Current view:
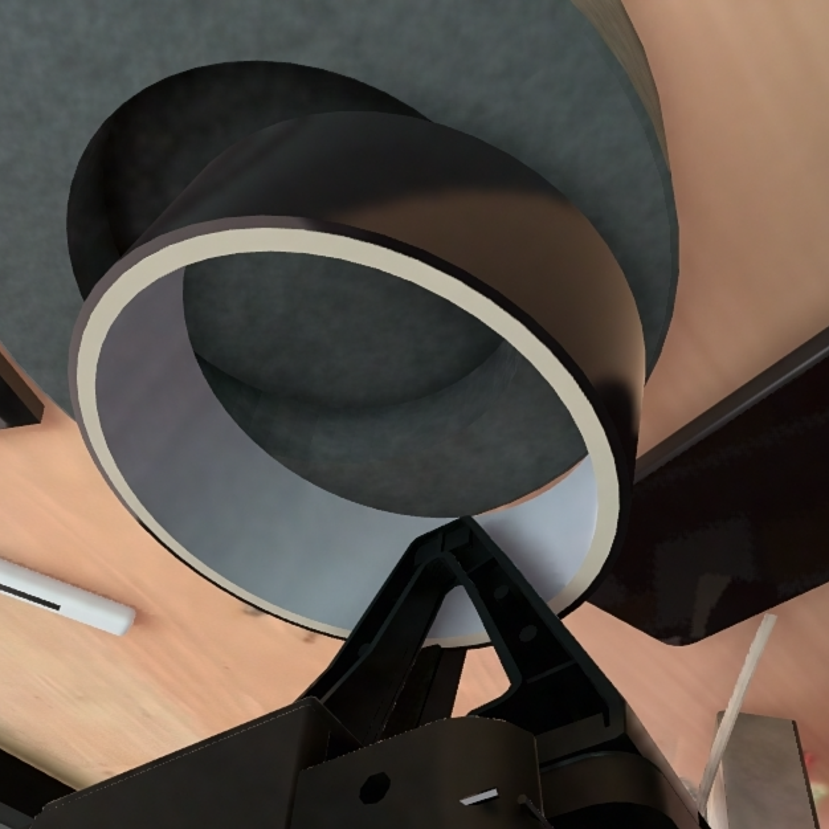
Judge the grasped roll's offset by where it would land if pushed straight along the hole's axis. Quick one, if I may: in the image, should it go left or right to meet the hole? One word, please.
left

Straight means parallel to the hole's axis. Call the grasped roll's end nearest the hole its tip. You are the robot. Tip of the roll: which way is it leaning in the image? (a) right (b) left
a

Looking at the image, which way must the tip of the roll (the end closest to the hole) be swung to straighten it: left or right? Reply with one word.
left

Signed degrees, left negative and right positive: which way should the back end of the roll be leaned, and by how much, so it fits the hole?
+8°
